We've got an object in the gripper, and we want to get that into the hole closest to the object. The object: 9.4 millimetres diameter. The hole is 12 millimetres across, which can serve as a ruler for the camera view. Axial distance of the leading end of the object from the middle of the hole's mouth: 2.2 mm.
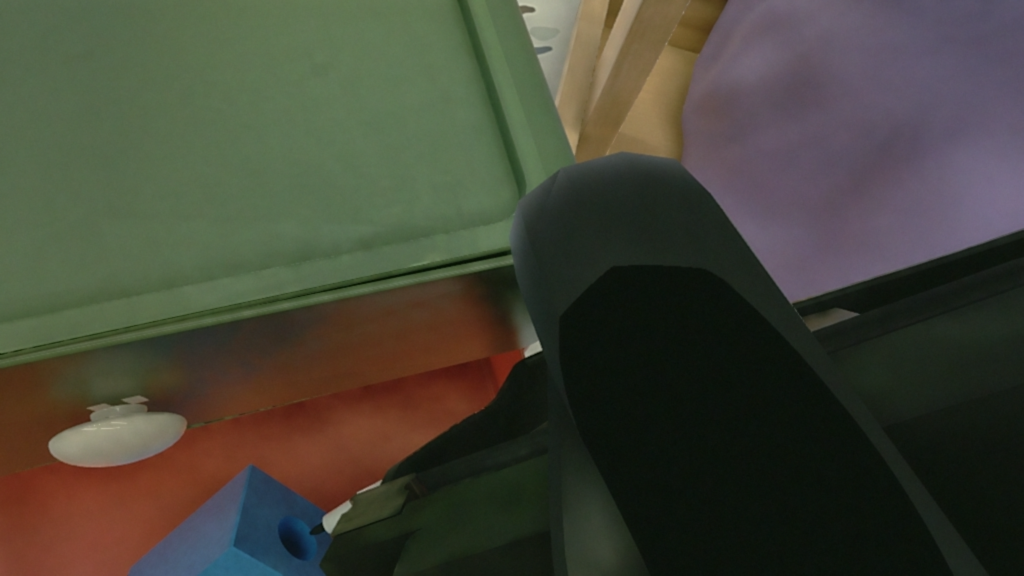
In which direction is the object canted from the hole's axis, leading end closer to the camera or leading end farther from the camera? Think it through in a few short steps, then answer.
Leading end at [310, 533]
10 mm back along its center line: [345, 515]
If it were straight, that would be at [340, 508]
The difference has a component of 0.9 px farther from the camera
At about 2.24 px/mm, that's 0.9 / 2.24 = 0.4 mm
Its back end leans asin(0.4 / 10) = 2° that way, so its leading end points closer to the camera
Final answer: closer
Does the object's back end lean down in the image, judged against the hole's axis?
yes
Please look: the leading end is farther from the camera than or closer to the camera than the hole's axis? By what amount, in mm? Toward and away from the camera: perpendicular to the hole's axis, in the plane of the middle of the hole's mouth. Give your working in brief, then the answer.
Leading end at [310, 533], hole at [297, 538]
Gap along the axis ≈ 2.2 mm
Pushed straight in, it lands at [303, 539]
Its miss has a component of 3.9 px farther from the camera
Scale that way ≈ 2.57 px/mm
Offset = 3.9 / 2.57 = 1.5 mm
Final answer: farther, 1.5 mm
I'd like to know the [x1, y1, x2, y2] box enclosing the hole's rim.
[278, 516, 316, 560]
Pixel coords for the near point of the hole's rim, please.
[285, 548]
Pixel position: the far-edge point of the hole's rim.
[309, 528]
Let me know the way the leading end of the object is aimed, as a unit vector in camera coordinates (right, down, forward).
[-0.88, 0.46, 0.07]
